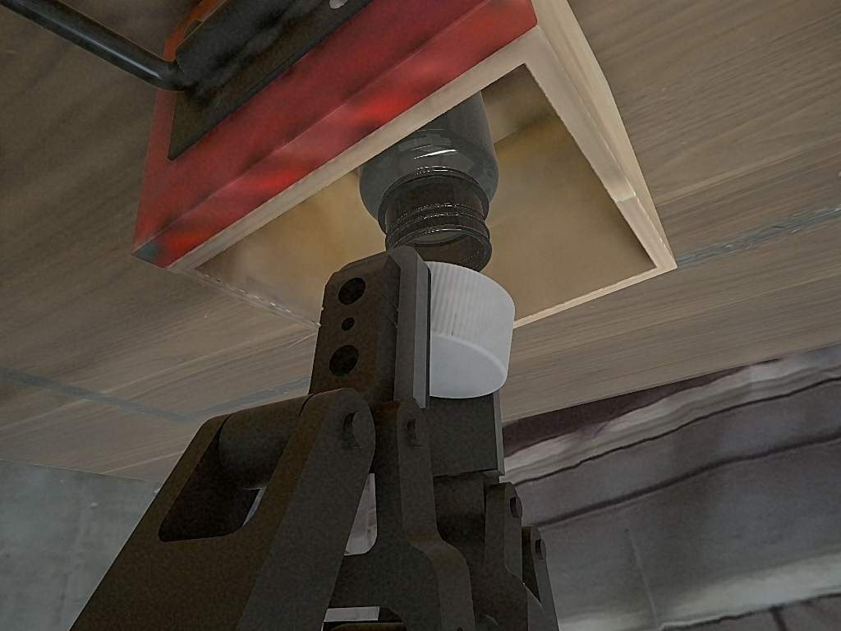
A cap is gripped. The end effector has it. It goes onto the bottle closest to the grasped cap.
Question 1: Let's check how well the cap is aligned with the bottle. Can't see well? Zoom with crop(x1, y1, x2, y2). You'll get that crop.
crop(300, 20, 720, 440)
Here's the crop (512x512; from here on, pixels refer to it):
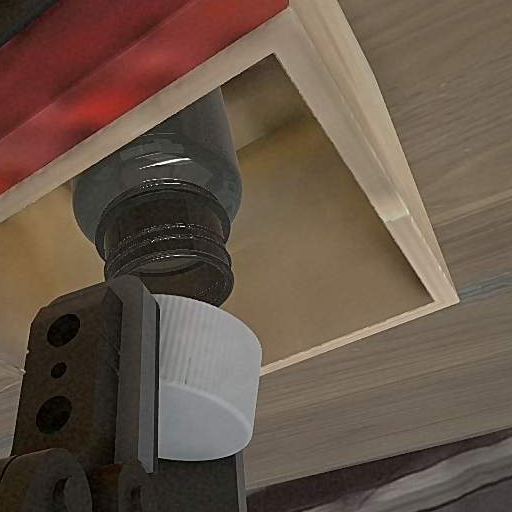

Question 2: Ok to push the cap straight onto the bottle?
No. Swing the cap's tail end 16.2° right and 3.7° away from the camera, pivoting on its leading end. Move the cap 1 mm right and 20 mm away from the camera. Then slide it straight on.

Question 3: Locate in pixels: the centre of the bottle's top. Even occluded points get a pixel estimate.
x=171, y=293

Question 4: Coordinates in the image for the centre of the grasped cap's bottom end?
x=173, y=345

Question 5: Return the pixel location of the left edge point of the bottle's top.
x=106, y=303

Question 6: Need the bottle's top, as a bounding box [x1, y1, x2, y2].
[107, 254, 234, 326]

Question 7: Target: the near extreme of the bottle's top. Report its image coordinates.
x=165, y=255

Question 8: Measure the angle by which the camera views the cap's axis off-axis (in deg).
59.6°

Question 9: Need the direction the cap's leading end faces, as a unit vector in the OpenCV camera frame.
[0.18, -0.86, 0.48]

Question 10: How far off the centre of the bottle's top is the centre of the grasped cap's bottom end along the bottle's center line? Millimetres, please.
25 mm

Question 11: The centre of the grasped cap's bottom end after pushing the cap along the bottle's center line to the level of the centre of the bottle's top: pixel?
x=159, y=247

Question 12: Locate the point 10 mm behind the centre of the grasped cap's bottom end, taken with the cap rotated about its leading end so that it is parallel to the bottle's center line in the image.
x=179, y=388

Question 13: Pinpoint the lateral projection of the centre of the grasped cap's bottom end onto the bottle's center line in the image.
x=184, y=384

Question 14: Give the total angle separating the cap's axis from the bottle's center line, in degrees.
16.6°
